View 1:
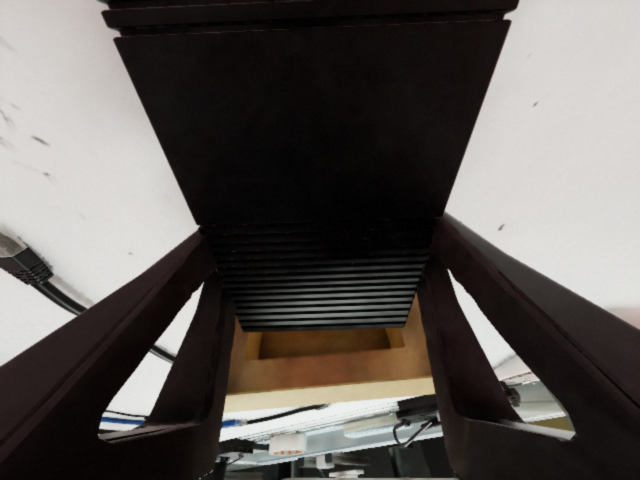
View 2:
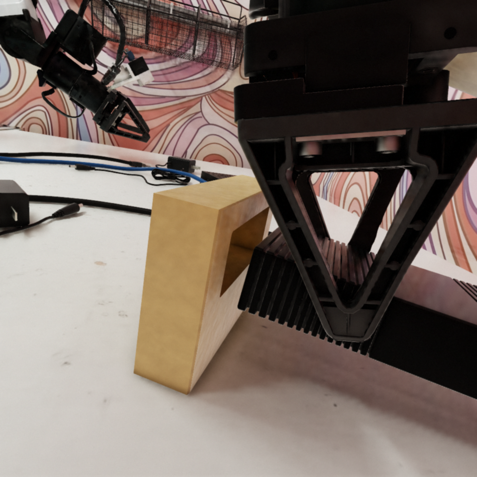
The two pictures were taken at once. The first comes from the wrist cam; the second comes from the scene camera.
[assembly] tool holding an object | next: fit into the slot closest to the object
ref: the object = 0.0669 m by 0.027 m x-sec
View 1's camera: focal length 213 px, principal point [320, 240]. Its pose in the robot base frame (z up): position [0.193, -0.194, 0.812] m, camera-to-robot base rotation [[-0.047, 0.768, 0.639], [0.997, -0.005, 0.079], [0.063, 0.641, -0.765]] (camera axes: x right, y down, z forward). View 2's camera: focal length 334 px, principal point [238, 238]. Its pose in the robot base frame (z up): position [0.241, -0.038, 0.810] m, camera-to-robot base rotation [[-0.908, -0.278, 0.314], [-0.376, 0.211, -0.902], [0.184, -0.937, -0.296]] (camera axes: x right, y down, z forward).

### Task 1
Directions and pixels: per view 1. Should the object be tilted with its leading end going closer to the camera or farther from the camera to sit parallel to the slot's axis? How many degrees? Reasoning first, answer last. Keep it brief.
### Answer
If it were straight, the object would be seen about 33° from end-on
It's seen about 36° from end-on
Its tail end leans 36 - 33 = 3° farther from the camera, so its leading end points closer to the camera
So: Farther, 3°
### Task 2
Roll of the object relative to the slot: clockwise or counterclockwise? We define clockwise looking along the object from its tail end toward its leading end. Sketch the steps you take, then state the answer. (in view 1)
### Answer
Across its leading end, its midline runs from [250, 306] to [395, 302]
Matched to the slot, that would run from [249, 309] to [394, 299]
So it's rolled about 3° clockwise
So: Clockwise
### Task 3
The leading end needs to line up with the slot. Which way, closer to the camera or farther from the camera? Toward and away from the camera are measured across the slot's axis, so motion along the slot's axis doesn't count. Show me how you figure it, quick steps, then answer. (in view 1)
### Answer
View 1: leading end at [322, 304], slot at [323, 322]
View 2: leading end at [262, 257], slot at [249, 244]
Let g be the gap along the axis, d the offset away from view 1's camera, and s the offset to the right in view 1
s ≈ 0.4 mm
In view 1 it looks 7.8 mm out along the axis: 0.48 g + 0.88 d = 7.8
In view 2 it looks 8.0 mm out along the axis: 0.98 g + 0.06 d - 0.19 s = 8.0
Solving: g = 8.0 mm, d = 4.5 mm
So: Closer
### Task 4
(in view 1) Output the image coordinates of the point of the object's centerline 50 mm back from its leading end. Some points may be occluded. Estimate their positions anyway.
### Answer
[318, 206]
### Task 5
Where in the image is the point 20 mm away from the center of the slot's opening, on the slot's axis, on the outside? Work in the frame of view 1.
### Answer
[321, 297]
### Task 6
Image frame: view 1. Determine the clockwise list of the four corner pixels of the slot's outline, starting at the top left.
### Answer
[254, 302], [386, 291], [406, 347], [243, 361]
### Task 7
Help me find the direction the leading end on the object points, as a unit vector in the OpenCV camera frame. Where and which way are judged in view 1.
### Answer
[0.03, 0.80, 0.60]
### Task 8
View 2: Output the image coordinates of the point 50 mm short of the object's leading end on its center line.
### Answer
[368, 294]
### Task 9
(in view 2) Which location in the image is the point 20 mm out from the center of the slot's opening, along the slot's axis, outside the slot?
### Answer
[289, 255]
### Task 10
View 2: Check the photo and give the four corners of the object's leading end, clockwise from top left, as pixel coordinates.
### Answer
[252, 245], [282, 221], [269, 264], [234, 308]
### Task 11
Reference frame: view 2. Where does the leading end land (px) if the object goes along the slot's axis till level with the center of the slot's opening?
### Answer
[246, 252]
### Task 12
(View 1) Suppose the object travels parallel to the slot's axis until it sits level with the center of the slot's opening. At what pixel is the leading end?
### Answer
[323, 313]
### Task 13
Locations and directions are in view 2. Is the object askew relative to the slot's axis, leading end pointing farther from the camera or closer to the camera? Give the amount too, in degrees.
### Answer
Closer, 1°
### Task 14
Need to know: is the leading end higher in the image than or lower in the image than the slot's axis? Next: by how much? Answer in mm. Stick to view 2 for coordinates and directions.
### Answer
Lower, 4.4 mm
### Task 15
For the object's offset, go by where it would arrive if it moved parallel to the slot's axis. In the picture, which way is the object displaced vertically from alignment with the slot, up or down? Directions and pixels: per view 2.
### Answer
Down
